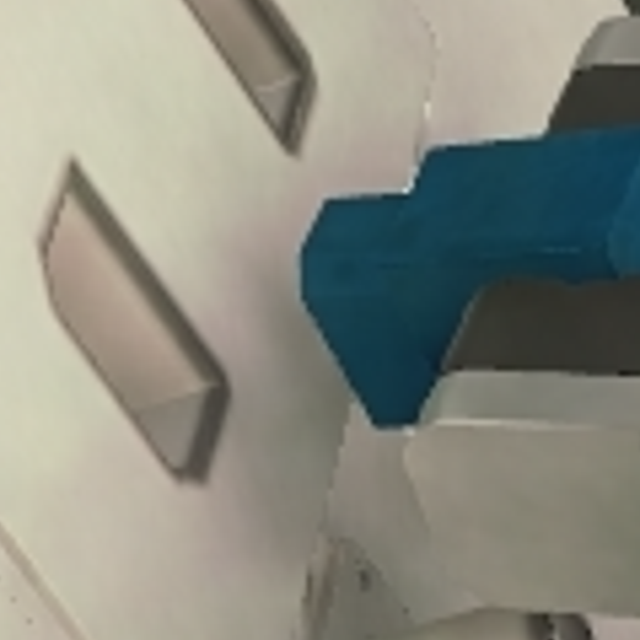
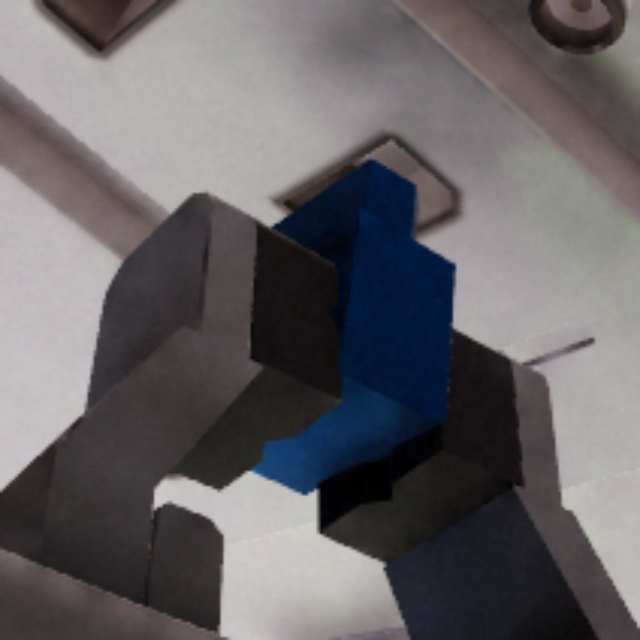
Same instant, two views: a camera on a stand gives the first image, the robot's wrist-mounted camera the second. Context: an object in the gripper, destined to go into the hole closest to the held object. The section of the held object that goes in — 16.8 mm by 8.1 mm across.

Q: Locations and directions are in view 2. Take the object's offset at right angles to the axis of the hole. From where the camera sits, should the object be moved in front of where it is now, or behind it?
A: behind
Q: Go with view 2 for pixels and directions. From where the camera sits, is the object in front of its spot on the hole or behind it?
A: in front
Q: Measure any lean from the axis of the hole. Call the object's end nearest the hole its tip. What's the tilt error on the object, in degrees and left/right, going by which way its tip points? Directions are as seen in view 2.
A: 13° left
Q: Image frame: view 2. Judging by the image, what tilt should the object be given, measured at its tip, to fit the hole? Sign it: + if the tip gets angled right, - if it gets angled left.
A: 13°
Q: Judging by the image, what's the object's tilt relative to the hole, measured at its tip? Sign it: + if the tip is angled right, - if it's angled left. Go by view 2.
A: -13°
